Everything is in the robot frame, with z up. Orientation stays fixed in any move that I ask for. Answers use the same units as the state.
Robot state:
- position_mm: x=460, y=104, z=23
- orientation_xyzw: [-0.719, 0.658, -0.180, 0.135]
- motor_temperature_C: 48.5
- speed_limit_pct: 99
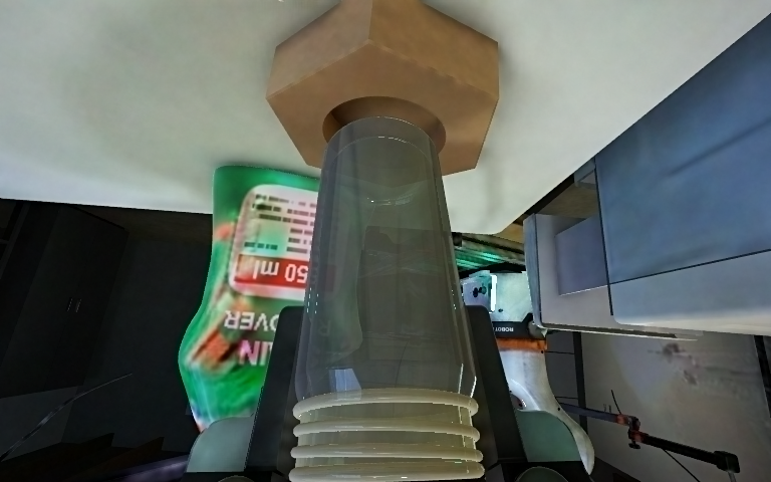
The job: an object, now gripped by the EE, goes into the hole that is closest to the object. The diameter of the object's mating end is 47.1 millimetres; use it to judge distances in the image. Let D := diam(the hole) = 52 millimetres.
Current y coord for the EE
104 mm
